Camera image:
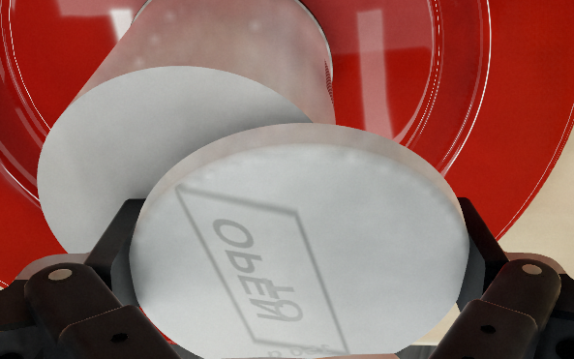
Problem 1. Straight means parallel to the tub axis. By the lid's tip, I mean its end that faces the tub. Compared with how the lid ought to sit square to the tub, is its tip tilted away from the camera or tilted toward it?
Toward it
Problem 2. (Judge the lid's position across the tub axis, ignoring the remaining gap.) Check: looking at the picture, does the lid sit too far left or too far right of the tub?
Too far right
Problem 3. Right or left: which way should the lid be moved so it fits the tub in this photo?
left
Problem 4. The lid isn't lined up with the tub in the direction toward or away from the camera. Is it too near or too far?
Too far
